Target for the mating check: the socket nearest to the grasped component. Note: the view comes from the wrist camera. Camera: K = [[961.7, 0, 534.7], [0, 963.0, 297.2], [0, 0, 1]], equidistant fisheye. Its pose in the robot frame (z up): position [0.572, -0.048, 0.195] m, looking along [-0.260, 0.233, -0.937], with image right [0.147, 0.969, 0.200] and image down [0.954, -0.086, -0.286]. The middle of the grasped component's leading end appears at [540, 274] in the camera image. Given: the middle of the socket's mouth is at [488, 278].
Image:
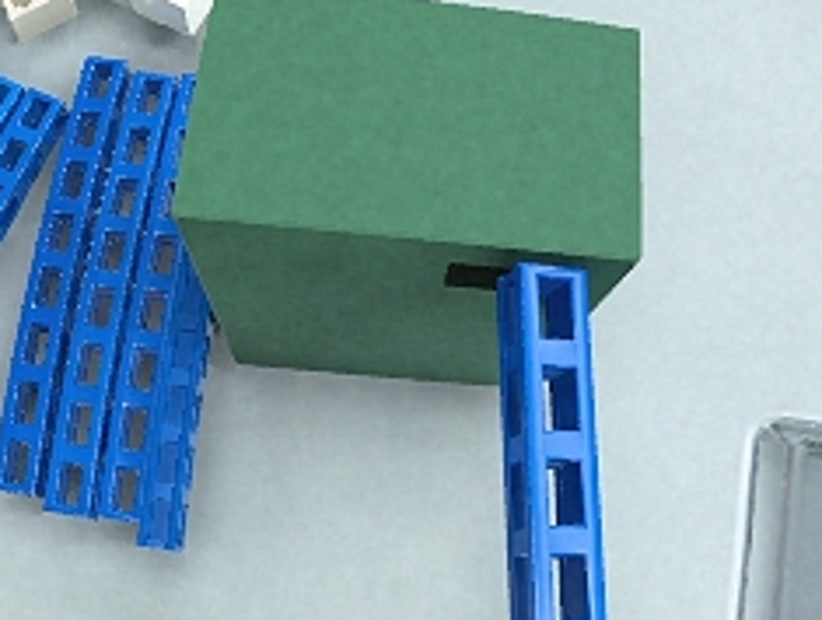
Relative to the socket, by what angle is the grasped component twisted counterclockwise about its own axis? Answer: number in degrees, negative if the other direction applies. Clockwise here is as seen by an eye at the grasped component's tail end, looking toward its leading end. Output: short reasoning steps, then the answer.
Across its leading end, its midline runs from [506, 270] to [573, 277]
Matched to the socket, that would run from [504, 273] to [577, 275]
So it's rolled about 14° clockwise
Answer: -14
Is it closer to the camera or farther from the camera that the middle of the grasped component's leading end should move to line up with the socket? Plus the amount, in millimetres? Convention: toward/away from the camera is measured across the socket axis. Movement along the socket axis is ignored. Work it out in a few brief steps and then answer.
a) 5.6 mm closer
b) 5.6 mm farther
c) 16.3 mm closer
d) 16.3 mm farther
Leading end at [540, 274], socket at [488, 278]
Gap along the axis ≈ 0.9 mm
Pushed straight in, it lands at [541, 267]
Its miss has a component of 13.5 px closer to the camera
Scale that way ≈ 2.39 px/mm
Offset = 13.5 / 2.39 = 5.6 mm
Answer: b
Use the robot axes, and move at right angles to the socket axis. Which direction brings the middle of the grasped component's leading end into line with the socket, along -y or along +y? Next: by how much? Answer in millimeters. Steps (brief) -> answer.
Move right ≈ -7.0 mm, along [0.18, 0.97, 0.17]
Move farther from the camera ≈ 5.6 mm, along [0.03, 0.16, -0.99]
y: -7.0 × 0.97 + 5.6 × 0.16 = -5.9 mm
Answer: -y, 5.9 mm
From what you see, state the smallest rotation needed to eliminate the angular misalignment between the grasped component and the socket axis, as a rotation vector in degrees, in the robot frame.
[0, 1, -4]
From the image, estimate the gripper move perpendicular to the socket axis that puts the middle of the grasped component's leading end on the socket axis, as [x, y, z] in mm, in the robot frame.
[-1.1, -5.8, -6.7]
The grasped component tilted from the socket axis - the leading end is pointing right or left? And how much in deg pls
Left, 5 degrees
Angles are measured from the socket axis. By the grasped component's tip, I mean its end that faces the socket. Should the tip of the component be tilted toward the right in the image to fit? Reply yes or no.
yes
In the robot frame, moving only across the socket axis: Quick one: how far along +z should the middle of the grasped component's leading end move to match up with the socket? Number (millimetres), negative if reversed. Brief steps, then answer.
Move right ≈ -7.0 mm, along [0.18, 0.97, 0.17]
Move farther from the camera ≈ 5.6 mm, along [0.03, 0.16, -0.99]
z: -7.0 × 0.17 + 5.6 × -0.99 = -6.7 mm
Answer: -6.7
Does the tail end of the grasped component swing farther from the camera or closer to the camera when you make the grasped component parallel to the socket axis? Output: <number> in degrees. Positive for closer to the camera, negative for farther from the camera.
0
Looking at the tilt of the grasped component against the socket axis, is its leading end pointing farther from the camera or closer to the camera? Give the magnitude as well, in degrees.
0 degrees
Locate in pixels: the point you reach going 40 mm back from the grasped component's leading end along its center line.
[556, 583]
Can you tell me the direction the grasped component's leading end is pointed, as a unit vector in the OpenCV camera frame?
[-0.05, -0.95, 0.30]
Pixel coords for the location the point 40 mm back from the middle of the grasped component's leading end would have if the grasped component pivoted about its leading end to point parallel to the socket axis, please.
[530, 584]
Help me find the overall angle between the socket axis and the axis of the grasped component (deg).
5 degrees
